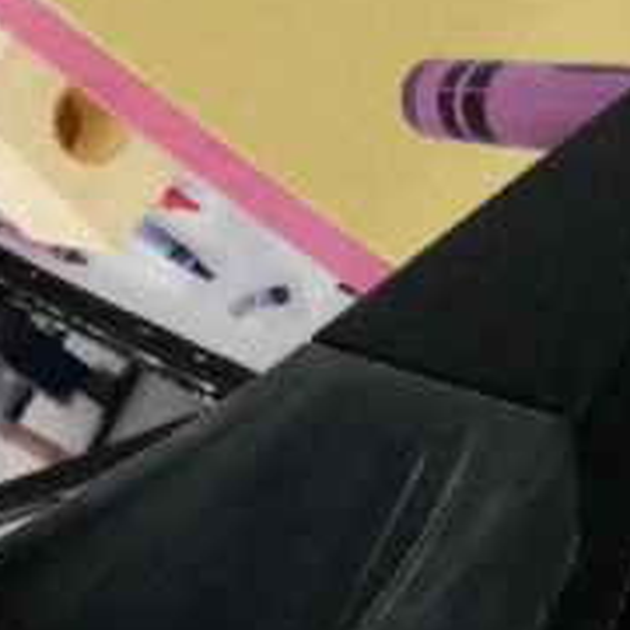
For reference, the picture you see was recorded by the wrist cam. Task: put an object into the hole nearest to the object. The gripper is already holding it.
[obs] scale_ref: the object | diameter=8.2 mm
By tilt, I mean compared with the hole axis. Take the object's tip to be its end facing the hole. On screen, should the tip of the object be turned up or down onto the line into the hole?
down
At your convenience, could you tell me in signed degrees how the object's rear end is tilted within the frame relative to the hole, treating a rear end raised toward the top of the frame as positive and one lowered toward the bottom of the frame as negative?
-5°
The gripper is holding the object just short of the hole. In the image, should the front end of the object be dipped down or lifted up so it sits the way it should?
down
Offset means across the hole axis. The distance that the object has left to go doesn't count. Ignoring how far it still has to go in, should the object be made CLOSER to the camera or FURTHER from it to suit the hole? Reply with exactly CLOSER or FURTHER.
CLOSER
